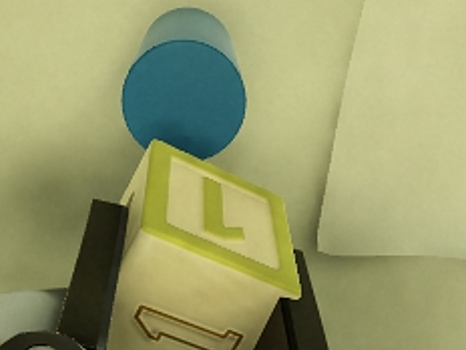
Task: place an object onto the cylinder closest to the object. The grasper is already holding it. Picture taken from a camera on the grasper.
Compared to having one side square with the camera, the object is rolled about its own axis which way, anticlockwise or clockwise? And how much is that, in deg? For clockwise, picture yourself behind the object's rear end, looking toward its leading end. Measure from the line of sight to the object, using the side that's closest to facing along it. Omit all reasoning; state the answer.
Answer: clockwise, 24°
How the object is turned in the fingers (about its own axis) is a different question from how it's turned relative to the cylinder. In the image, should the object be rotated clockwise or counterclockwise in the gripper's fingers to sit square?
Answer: counterclockwise
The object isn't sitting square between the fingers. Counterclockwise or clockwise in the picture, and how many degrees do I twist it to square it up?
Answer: Counterclockwise, 10°
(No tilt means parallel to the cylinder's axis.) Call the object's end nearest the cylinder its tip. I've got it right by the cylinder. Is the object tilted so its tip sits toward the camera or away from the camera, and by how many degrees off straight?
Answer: Tip toward the camera, 11°
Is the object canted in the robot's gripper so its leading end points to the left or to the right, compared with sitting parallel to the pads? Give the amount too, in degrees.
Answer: 0°
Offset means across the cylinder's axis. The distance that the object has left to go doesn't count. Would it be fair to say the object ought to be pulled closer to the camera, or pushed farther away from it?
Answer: pulled
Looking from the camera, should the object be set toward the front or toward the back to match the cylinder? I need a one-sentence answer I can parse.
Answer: It should be set toward the front.
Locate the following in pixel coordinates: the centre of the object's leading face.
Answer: (187, 223)
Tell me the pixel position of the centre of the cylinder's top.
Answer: (183, 104)
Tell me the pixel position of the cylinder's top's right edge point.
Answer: (247, 107)
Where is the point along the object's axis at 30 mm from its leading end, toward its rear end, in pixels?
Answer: (182, 326)
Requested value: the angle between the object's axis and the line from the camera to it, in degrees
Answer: 36°
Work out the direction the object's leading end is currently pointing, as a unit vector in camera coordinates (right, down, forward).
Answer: [0.01, -0.59, 0.80]
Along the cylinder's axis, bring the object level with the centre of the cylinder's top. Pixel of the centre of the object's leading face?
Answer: (188, 180)
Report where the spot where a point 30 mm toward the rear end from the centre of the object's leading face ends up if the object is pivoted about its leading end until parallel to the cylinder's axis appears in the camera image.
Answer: (184, 300)
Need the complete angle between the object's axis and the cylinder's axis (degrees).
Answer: 11°
